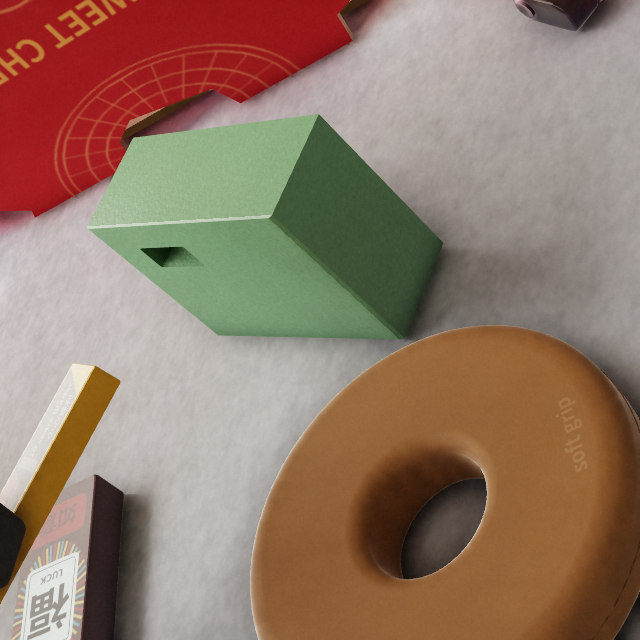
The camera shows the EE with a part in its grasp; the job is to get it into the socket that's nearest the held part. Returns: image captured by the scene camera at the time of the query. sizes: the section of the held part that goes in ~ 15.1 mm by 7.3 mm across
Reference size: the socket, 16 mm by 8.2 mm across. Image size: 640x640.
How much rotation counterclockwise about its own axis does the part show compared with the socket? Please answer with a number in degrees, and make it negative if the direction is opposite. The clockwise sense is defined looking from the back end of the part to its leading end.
14
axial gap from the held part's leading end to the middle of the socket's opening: 33.7 mm
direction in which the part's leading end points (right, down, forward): [0.44, -0.87, 0.23]
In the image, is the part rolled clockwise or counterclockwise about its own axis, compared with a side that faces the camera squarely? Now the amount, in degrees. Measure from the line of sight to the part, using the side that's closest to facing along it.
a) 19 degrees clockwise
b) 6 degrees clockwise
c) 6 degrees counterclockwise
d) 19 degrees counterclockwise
a
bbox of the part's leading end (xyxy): [72, 361, 122, 380]
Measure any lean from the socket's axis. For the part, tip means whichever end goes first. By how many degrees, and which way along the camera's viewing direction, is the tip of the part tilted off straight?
9° toward the camera
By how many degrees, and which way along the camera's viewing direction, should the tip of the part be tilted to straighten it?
9° away from the camera
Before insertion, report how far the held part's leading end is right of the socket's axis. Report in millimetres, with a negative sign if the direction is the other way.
-3.8
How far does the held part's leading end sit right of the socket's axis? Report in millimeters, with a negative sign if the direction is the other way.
-3.8
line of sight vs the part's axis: 83 degrees
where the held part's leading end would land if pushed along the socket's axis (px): [159, 245]
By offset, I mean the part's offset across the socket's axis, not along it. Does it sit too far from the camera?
No.
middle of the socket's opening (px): [171, 257]
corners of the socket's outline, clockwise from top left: [138, 248], [182, 246], [205, 266], [161, 267]
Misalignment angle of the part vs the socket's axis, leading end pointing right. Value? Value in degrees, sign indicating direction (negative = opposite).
2
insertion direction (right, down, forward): [0.37, -0.85, 0.37]
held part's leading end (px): [97, 371]
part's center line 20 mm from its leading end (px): [53, 450]
